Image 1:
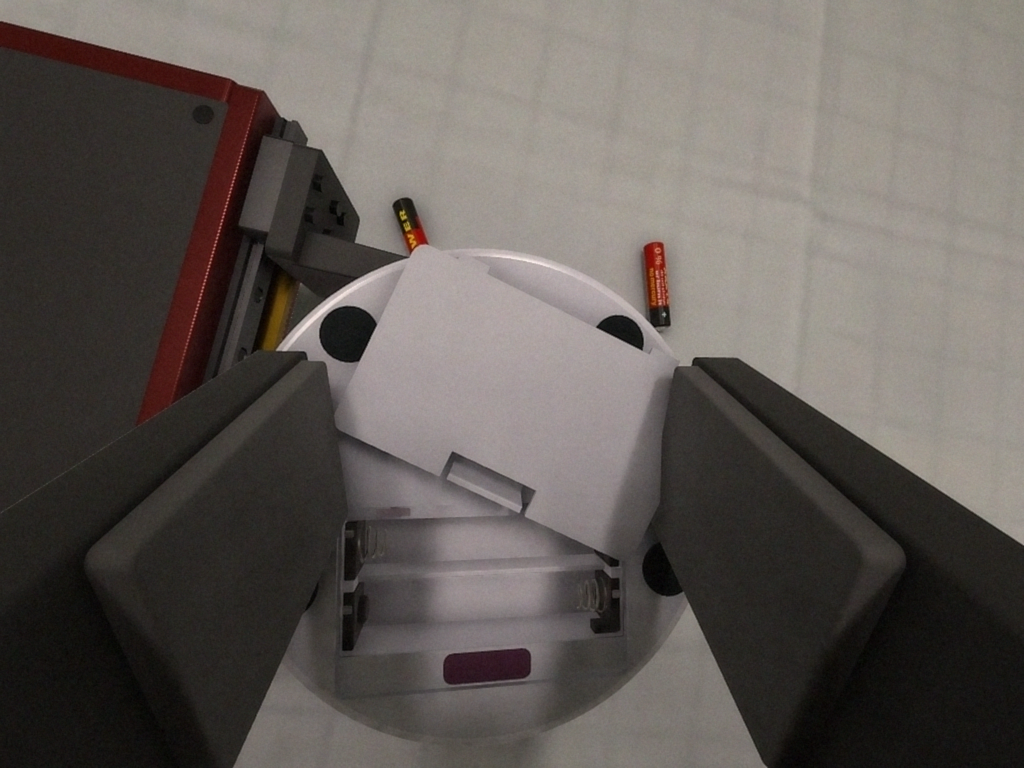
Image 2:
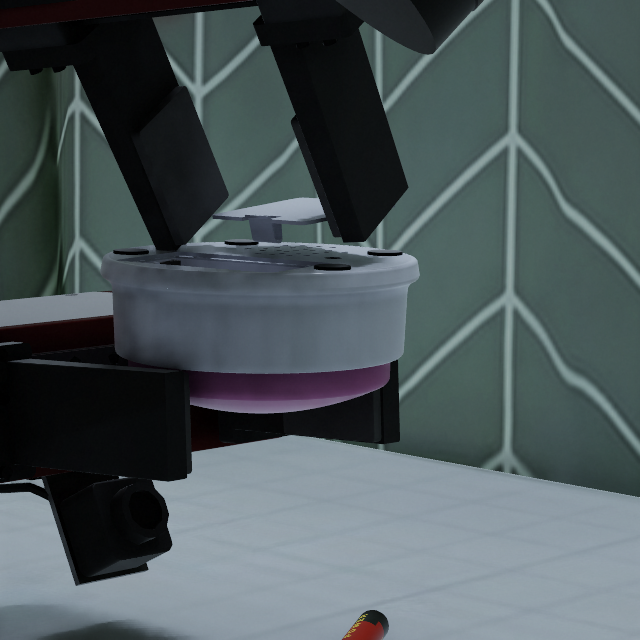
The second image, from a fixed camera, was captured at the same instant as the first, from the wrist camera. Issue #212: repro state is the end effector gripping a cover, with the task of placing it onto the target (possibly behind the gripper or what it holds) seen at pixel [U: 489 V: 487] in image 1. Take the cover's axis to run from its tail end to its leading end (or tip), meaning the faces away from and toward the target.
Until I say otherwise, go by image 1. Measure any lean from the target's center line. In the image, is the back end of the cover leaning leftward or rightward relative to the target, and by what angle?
Leftward, 6°

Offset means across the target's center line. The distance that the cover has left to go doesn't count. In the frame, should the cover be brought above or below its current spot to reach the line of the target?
Below

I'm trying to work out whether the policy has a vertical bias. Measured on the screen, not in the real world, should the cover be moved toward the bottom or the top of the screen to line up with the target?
Bottom

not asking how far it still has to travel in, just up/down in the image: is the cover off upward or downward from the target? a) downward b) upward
b

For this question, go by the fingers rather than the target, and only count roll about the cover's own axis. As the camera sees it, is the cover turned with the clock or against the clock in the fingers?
with

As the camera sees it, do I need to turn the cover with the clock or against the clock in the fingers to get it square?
against

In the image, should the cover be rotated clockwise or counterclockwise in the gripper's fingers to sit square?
counterclockwise

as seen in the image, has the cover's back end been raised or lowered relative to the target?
it's been lowered.

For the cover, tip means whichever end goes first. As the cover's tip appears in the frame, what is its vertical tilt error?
Tip tilted up

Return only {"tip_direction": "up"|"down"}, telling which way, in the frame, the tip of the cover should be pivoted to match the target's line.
{"tip_direction": "down"}
